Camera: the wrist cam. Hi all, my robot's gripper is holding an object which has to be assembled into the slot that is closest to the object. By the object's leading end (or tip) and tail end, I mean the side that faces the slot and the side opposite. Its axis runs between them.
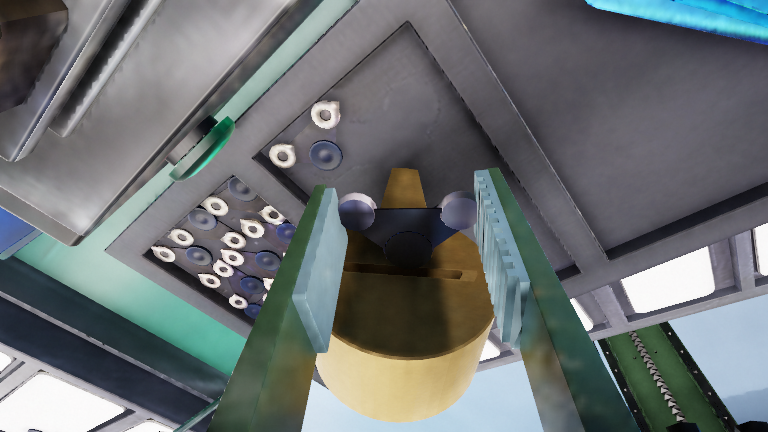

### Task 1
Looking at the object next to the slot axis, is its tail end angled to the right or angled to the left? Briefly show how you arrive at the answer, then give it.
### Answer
Leading end at (408,268)
30 mm back along its center line: (407,196)
If it were straight, that would be at (416,200)
The difference has a component of 8.7 px to the left
At about 3.18 px/mm, that's 8.7 / 3.18 = 2.7 mm
Its tail end leans asin(2.7 / 30) = 5° that way, so its leading end points to the right
=> Left
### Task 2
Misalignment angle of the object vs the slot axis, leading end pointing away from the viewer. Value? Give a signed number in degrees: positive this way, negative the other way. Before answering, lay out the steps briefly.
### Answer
If it were straight, the object would be seen about 45° from end-on
It's seen about 49° from end-on
Its tail end leans 49 - 45 = 4° away from the viewer, so its leading end points toward the viewer
=> -4
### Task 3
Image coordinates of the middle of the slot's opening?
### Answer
(401,270)
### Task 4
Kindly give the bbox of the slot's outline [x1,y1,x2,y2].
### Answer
[340, 262, 463, 279]
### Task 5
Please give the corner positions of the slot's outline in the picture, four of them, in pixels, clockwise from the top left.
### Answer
(342,262), (461,270), (463,279), (340,271)
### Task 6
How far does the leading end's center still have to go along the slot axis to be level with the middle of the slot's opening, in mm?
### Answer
1.3 mm
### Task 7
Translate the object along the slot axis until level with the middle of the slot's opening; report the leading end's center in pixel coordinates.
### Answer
(408,271)
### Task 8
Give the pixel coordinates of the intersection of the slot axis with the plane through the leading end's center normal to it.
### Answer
(402,268)
